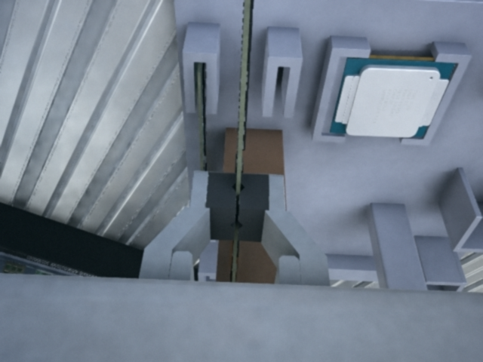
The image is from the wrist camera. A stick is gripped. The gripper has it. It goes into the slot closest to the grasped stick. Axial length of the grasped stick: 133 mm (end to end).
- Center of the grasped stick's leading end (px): (234, 260)
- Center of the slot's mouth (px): (234, 255)
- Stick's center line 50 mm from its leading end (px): (238, 183)
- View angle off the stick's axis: 33 degrees
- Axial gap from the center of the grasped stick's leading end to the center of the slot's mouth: 2.3 mm
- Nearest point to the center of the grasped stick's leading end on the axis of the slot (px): (234, 252)
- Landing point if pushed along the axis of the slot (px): (234, 262)
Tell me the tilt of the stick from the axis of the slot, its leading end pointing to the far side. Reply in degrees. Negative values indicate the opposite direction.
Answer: -2
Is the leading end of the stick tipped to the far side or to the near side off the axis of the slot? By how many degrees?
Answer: Near side, 2 degrees
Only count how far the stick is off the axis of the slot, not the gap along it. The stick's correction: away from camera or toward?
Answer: Away from the camera.
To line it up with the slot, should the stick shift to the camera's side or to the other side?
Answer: the other side
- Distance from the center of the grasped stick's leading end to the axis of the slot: 3.7 mm
